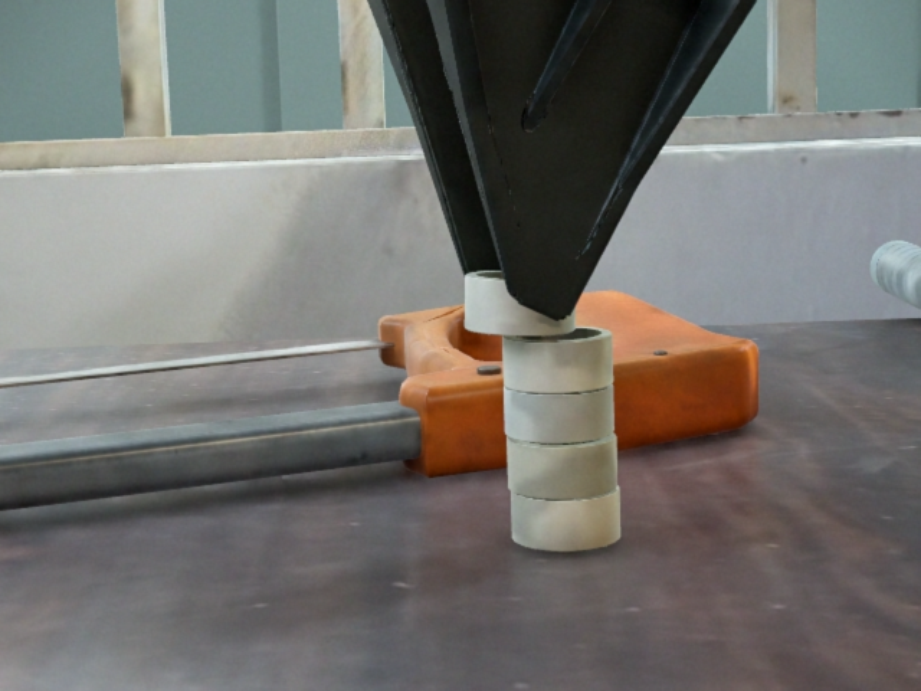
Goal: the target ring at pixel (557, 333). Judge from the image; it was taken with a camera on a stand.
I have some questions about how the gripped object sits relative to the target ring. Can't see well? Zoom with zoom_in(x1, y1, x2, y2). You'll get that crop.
zoom_in(390, 140, 710, 460)
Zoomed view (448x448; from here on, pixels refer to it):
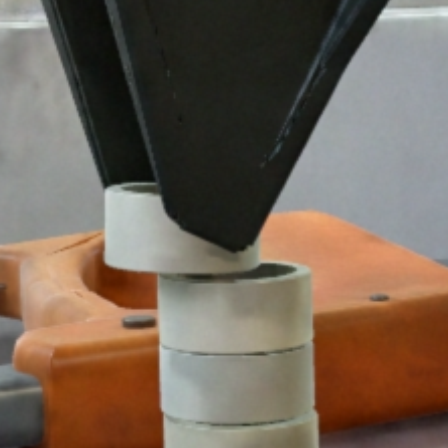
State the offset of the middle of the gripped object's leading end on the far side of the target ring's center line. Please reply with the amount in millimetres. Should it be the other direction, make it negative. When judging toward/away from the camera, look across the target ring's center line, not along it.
-2
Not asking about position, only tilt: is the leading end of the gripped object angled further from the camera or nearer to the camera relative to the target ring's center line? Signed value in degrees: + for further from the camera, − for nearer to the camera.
-1
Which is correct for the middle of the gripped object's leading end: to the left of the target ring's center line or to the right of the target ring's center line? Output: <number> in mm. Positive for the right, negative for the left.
-7
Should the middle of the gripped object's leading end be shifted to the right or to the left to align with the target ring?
right
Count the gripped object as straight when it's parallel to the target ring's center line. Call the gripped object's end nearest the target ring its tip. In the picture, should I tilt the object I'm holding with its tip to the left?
No
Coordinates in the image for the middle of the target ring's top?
[234, 270]
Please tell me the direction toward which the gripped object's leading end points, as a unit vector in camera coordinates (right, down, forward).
[-0.02, 0.99, 0.13]
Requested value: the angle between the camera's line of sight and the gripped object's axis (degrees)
83 deg
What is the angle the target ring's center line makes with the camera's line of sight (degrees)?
82 deg
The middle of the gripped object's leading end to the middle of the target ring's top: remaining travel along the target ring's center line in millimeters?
1 mm
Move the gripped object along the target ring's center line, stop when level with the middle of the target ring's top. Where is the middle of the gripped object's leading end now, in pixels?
[182, 274]
